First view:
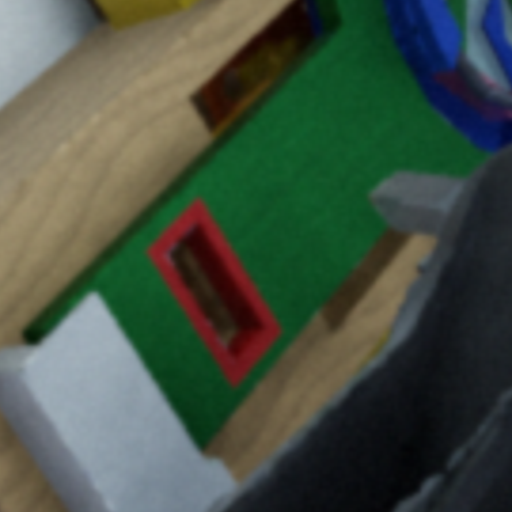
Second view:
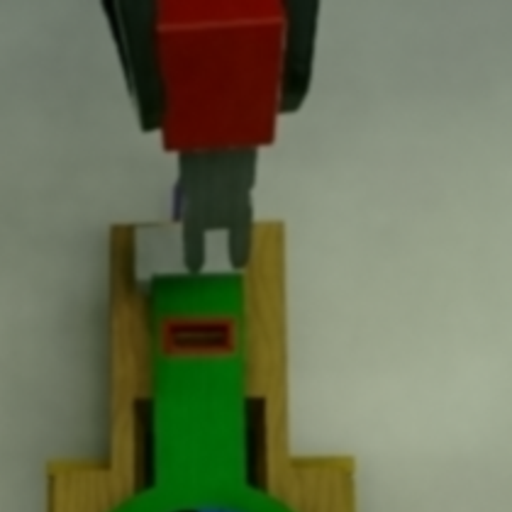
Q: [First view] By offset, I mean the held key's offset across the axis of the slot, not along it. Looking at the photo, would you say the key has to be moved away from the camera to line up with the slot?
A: Yes

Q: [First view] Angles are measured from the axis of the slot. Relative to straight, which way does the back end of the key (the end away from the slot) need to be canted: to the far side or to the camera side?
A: Far side

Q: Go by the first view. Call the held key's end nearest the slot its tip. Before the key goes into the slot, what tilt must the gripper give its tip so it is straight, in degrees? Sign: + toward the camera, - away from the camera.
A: +14°

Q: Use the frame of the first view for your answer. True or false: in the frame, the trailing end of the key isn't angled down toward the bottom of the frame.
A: False

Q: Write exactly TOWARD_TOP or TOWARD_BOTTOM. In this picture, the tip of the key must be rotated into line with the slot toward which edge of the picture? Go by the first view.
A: TOWARD_BOTTOM

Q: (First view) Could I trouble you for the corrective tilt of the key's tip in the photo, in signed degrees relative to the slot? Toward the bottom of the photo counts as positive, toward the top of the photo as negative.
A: +10°

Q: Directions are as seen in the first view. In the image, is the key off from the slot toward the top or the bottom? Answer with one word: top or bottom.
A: top
